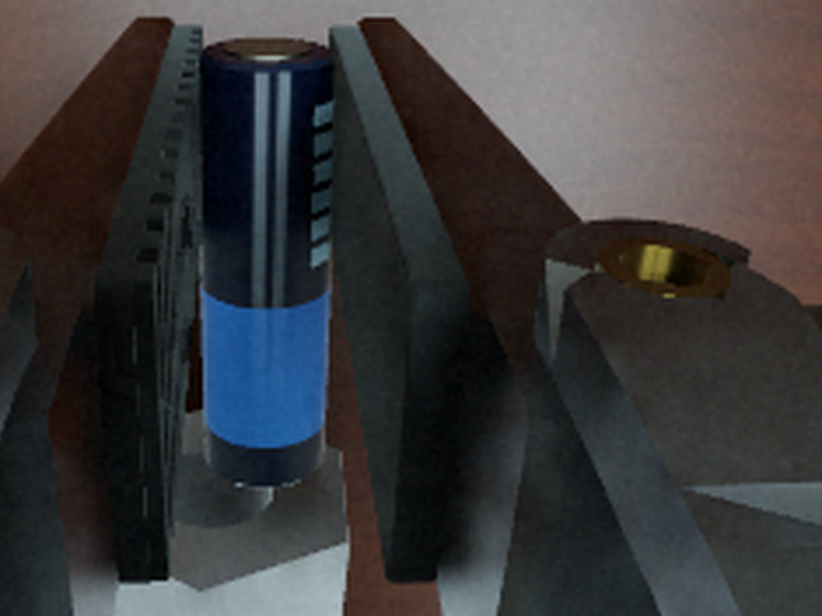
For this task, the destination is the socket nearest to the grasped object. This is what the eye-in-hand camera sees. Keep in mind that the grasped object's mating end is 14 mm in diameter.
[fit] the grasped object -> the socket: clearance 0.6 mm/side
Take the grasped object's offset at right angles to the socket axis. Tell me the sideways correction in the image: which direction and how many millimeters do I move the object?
Left, 6 mm
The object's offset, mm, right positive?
6 mm
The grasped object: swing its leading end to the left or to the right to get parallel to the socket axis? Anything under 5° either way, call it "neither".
neither
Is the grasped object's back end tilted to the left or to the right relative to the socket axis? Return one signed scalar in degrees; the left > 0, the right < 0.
2
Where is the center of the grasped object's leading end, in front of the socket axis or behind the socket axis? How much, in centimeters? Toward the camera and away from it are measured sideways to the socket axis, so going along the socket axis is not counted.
0.0 cm
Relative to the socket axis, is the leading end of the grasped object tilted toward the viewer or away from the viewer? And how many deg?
Toward, 1°
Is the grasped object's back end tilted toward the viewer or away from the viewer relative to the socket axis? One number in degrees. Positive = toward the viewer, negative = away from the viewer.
-1
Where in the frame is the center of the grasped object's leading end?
(264, 466)
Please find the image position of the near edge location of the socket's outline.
(206, 527)
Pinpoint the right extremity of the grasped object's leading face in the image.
(318, 466)
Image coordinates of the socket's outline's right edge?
(272, 490)
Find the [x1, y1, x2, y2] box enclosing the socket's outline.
[146, 452, 272, 527]
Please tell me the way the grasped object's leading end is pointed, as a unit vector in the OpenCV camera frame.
[-0.01, 0.90, 0.43]
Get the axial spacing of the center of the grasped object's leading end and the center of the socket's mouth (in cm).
0.3 cm
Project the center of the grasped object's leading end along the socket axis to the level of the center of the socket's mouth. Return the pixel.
(263, 489)
